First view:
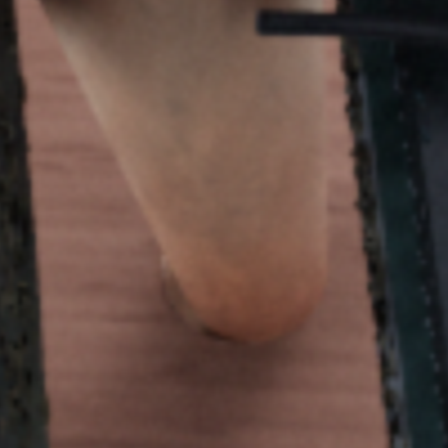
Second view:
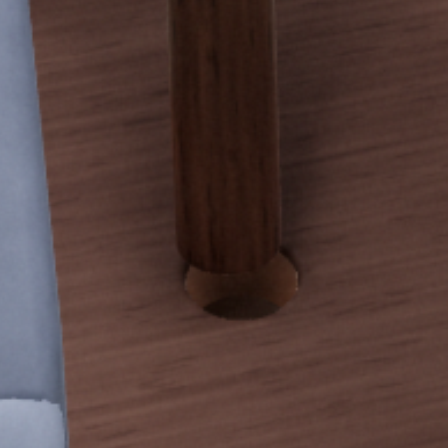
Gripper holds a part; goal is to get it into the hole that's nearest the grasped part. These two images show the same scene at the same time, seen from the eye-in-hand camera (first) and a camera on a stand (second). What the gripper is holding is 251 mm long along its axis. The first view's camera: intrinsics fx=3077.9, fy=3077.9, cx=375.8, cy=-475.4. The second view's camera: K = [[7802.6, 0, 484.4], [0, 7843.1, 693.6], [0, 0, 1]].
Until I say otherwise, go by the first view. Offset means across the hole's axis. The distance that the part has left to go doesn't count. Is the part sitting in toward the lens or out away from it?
in

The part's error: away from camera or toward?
Toward the camera.

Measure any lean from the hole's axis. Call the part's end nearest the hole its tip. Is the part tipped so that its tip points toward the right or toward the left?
Its tip points toward the right.

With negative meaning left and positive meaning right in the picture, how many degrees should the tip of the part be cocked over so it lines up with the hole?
-2°

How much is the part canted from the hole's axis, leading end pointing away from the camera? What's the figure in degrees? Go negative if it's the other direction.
10
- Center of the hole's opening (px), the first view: (240, 262)
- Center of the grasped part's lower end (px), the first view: (253, 264)
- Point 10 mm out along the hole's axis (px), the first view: (240, 226)
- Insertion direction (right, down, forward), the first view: [-0.04, 0.49, 0.87]
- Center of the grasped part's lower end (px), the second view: (229, 246)
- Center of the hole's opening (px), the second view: (241, 276)
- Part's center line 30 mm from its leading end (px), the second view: (220, 25)
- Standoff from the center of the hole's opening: 3.9 mm
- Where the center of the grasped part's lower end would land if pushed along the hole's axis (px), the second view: (229, 270)
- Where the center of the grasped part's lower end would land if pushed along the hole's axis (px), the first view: (253, 278)
